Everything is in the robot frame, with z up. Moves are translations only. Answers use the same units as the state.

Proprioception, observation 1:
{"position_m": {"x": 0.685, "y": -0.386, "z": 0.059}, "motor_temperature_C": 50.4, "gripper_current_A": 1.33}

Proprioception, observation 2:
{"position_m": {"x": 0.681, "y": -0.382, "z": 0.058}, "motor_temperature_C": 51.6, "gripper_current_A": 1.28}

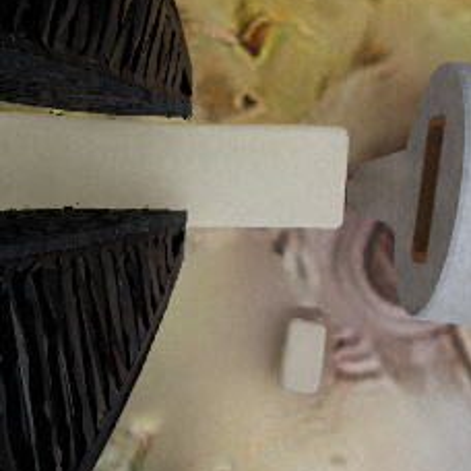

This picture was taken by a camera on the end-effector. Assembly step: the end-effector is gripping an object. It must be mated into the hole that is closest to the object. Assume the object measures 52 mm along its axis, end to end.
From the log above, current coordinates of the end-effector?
{"x": 0.681, "y": -0.382, "z": 0.058}

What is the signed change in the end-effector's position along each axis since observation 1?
{"x": -0.004, "y": 0.004, "z": -0.001}
